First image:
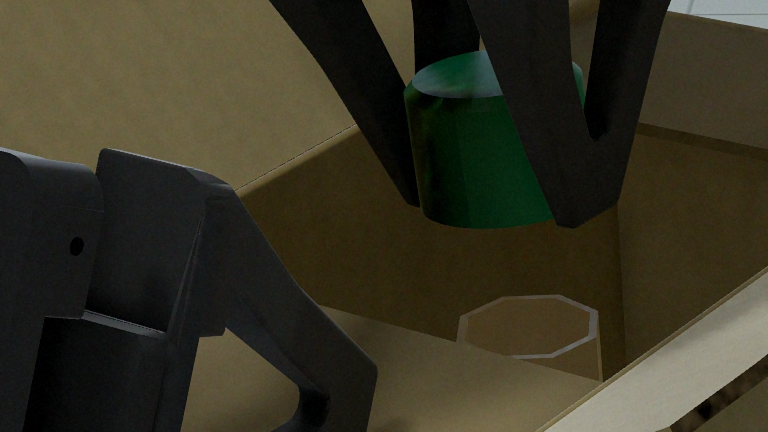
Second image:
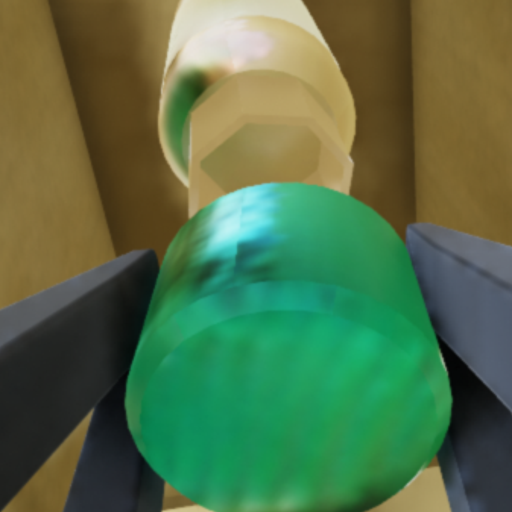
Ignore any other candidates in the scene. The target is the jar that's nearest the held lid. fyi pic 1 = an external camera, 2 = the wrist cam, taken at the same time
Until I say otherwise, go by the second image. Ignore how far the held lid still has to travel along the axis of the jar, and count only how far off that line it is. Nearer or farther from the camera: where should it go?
nearer

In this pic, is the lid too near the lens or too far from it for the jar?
Too far

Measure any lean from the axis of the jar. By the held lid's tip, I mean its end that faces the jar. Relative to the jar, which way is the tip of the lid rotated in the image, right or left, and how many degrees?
Right, 5 degrees

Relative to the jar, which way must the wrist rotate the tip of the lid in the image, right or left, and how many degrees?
Left, 5 degrees

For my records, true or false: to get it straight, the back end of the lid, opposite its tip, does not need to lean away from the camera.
False

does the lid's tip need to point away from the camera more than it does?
no
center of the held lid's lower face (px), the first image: (508, 196)
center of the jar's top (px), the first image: (527, 325)
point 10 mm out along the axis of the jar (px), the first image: (523, 275)
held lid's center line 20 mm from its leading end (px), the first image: (494, 88)
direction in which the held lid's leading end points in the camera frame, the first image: [0.13, 0.94, 0.33]
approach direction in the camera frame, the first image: [0.08, 0.91, 0.41]
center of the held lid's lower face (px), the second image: (287, 296)
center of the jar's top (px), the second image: (270, 191)
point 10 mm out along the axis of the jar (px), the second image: (277, 222)
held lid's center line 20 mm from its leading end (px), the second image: (291, 407)
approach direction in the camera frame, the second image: [-0.09, -0.47, 0.88]
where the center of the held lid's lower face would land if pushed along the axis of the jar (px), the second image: (267, 202)
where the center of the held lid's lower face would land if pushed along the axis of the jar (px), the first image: (518, 328)

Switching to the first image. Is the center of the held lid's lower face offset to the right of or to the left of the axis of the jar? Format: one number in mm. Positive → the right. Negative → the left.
-2
